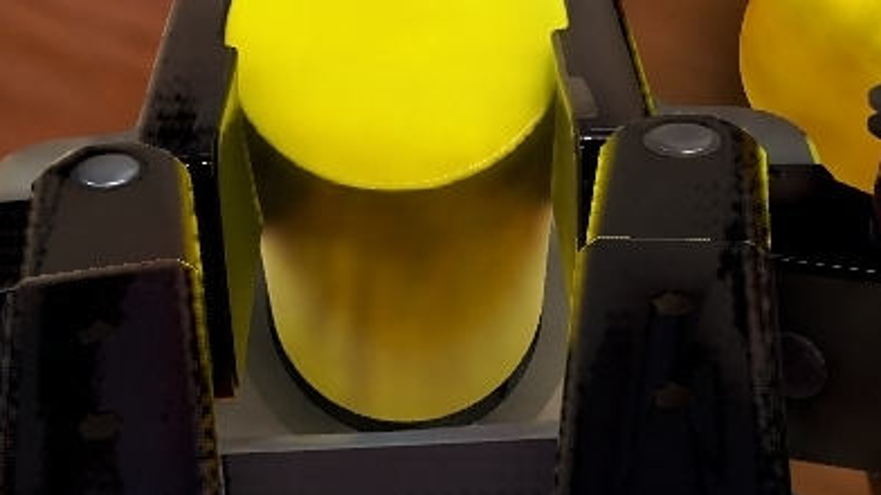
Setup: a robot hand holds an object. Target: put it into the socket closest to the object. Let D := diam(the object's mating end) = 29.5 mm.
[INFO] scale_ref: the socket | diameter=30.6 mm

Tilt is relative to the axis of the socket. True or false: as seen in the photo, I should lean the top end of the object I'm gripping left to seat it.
False
